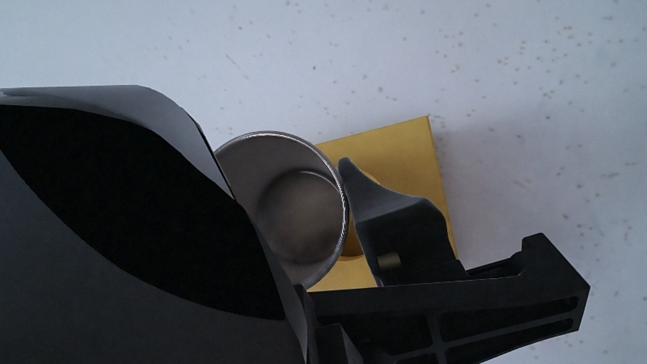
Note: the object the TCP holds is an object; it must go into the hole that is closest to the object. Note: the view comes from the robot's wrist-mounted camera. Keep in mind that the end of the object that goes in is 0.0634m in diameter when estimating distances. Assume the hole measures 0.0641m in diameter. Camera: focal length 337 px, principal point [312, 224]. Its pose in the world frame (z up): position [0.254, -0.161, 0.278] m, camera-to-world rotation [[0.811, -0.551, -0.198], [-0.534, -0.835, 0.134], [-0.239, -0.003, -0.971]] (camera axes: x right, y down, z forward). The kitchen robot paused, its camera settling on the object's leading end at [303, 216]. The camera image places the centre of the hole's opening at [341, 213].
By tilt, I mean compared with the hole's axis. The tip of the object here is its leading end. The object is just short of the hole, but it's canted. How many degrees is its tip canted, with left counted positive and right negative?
+3.9°
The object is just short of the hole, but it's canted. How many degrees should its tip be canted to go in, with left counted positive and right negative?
-3.9°
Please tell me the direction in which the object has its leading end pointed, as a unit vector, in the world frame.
[-0.04, 0.06, -1.00]
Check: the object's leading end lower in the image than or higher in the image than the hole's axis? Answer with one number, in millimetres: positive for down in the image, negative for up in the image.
2
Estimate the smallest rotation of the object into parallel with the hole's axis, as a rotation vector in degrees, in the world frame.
[-3, -3, 0]
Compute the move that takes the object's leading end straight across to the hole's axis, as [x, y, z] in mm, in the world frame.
[19.7, -10.6, 0.0]
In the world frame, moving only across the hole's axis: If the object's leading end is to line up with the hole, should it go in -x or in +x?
+x
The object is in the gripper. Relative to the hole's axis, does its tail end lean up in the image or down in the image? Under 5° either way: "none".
none
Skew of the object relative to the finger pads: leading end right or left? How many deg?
0.1° right
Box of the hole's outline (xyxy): [296, 166, 390, 261]
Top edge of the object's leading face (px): [303, 169]
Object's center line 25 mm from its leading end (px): [294, 216]
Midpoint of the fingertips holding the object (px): [277, 199]
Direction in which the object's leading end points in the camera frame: [0.17, -0.02, 0.98]
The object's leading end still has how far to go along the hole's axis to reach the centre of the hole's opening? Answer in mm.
Hard to tell from nearly end-on: roughly 4 to 27 mm. A look from the side would settle it.
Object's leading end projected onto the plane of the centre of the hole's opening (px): [310, 216]
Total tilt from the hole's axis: 4.1°
